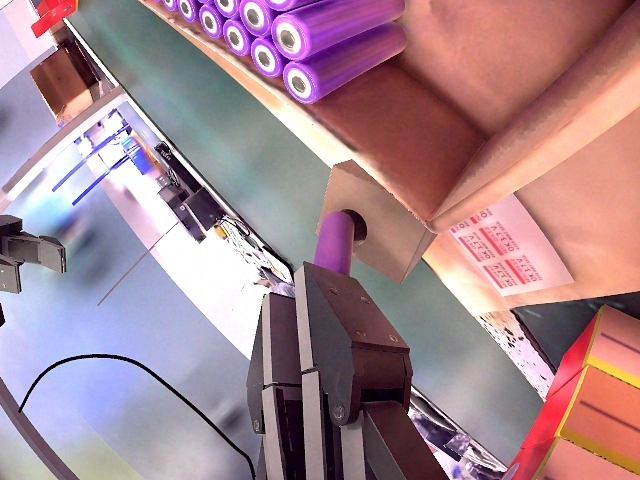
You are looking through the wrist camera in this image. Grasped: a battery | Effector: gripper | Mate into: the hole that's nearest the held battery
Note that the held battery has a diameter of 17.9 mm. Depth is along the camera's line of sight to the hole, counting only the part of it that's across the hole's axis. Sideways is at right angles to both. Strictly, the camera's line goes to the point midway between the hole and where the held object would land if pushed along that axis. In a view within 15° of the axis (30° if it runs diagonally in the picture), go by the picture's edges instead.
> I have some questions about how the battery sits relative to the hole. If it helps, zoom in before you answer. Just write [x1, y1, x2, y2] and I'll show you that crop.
[270, 180, 400, 310]
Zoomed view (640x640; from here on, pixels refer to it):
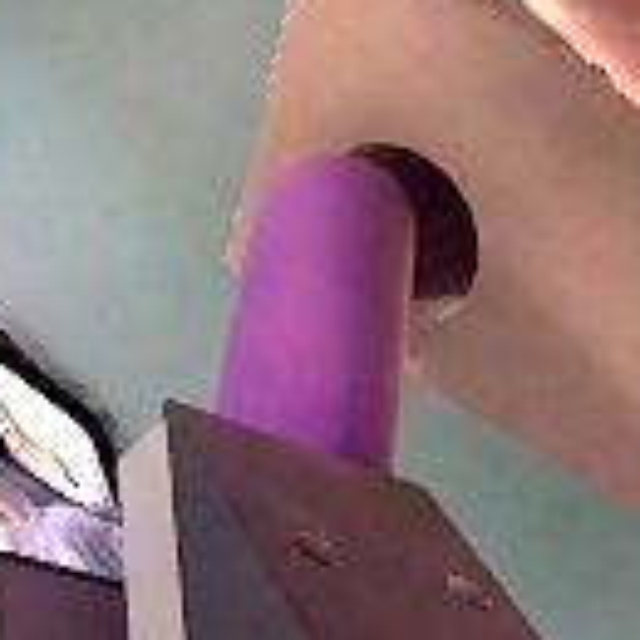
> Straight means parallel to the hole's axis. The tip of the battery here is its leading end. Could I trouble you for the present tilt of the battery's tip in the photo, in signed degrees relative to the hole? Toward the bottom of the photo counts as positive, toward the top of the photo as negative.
-28°
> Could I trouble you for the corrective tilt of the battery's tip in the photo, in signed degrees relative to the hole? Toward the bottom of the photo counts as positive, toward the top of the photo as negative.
+28°
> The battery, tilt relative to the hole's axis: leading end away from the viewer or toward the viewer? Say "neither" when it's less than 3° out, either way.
away
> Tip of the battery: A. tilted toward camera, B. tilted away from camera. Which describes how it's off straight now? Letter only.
B
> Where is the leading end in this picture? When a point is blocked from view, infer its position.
(335, 216)
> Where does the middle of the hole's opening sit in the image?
(393, 235)
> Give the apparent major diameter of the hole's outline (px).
192 px
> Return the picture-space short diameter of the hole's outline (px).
153 px
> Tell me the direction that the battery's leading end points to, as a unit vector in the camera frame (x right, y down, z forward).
[0.14, -0.64, 0.76]
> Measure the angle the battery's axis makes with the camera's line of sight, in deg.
37°
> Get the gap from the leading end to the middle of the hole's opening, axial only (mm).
5 mm
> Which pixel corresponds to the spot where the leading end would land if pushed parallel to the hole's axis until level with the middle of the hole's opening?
(360, 201)
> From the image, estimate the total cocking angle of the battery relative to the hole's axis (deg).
30°
